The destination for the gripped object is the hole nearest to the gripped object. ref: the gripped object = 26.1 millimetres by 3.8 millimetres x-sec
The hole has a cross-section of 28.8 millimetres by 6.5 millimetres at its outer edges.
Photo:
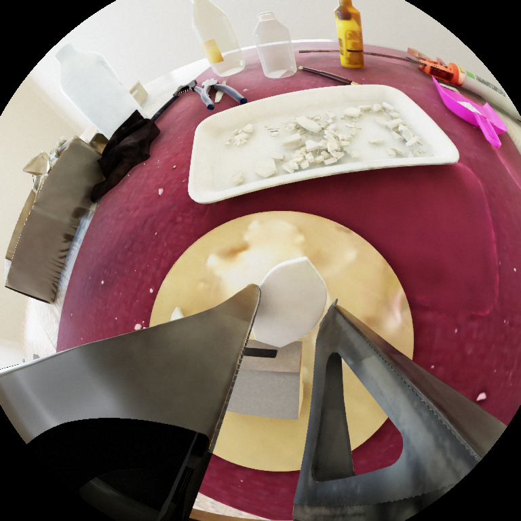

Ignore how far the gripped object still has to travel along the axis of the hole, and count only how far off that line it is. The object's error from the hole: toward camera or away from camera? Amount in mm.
Toward camera, 5 mm.
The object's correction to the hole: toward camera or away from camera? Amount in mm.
Away from camera, 5 mm.
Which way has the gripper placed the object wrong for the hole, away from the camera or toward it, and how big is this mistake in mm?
Toward the camera, 5 mm.
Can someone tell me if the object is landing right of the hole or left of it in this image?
It's landing right of it.
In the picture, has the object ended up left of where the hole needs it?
No
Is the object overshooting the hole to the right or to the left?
right
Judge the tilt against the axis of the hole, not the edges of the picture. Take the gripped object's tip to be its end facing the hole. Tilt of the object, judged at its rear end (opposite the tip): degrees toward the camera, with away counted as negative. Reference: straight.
17°
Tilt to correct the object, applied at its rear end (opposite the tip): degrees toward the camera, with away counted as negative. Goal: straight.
-17°
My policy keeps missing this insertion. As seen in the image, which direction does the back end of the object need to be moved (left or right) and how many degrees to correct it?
Left, 22 degrees
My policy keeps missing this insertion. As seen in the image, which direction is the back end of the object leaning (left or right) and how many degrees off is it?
Right, 22 degrees
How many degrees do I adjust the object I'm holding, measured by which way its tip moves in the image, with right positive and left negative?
22°
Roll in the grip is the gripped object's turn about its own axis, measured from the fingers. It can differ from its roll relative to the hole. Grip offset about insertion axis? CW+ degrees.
+5°
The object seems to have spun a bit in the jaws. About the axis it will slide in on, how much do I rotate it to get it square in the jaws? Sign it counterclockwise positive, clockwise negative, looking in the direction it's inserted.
5°
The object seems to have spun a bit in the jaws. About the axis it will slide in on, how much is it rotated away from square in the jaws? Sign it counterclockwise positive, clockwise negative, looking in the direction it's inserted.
-5°
